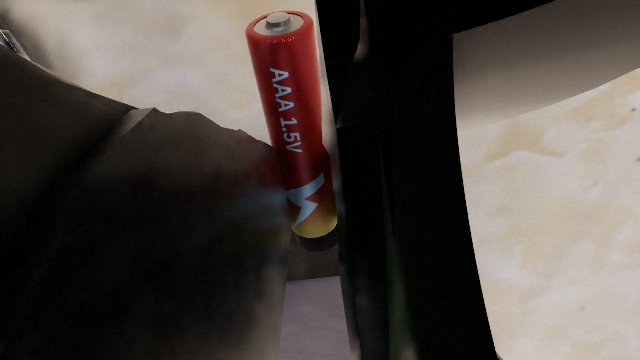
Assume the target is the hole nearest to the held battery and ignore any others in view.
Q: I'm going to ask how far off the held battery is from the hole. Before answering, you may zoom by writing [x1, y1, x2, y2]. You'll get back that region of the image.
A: [120, 60, 400, 340]
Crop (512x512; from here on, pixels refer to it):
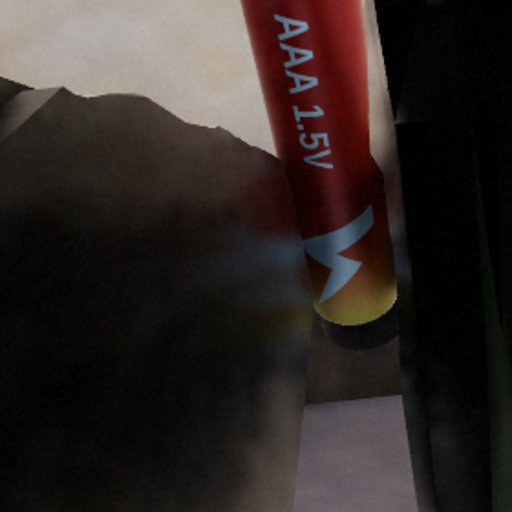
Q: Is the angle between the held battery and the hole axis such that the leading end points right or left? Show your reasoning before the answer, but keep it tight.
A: Leading end at (355, 294)
30 mm back along its center line: (315, 74)
If it were straight, that would be at (272, 95)
The difference has a component of 48.3 px right
At about 11.19 px/mm, that's 48.3 / 11.19 = 4.3 mm
Its rear end leans asin(4.3 / 30) = 8° that way, so its leading end points left
Final answer: Left
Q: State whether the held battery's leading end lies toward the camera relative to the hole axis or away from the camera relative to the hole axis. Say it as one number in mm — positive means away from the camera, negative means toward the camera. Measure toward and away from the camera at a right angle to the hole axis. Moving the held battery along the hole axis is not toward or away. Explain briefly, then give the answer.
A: Leading end at (355, 294), hole at (366, 310)
Gap along the axis ≈ 5.7 mm
Pushed straight in, it lands at (366, 321)
Its miss has a component of 11.1 px toward the camera
Scale that way ≈ 6.6 px/mm
Offset = 11.1 / 6.6 = 1.7 mm
Final answer: -1.7
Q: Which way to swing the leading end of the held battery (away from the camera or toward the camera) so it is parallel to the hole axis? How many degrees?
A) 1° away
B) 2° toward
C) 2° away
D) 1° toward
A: C
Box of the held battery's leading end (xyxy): [311, 262, 399, 328]
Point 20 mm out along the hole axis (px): (321, 199)
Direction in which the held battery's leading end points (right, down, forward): [0.11, 0.72, 0.68]
